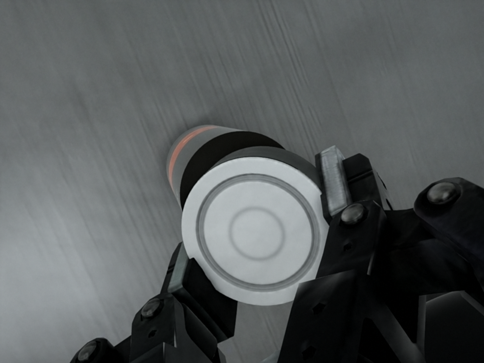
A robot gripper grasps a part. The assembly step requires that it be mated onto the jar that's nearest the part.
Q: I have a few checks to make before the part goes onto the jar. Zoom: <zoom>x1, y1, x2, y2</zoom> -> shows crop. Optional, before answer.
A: <zoom>150, 73, 440, 363</zoom>
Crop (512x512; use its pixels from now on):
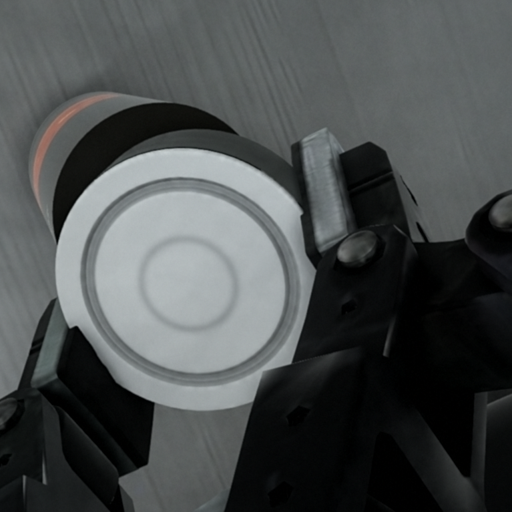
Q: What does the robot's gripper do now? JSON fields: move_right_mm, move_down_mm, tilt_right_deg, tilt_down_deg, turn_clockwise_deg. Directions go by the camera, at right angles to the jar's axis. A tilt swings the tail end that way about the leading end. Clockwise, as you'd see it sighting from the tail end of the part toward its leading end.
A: {"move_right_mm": -1.2, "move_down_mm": -3.0, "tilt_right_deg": 23, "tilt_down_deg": -9, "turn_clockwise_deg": 0}
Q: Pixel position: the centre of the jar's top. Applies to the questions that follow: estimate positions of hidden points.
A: [162, 212]
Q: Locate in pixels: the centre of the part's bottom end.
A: [203, 255]
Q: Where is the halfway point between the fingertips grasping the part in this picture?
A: [224, 229]
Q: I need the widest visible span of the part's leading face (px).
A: 259 px
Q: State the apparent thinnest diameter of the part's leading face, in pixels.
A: 237 px
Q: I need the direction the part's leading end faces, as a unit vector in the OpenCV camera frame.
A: [0.22, -0.27, 0.94]
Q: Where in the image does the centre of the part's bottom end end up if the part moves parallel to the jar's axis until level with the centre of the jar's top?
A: [169, 228]
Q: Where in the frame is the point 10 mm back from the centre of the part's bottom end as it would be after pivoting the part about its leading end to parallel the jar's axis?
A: [219, 268]
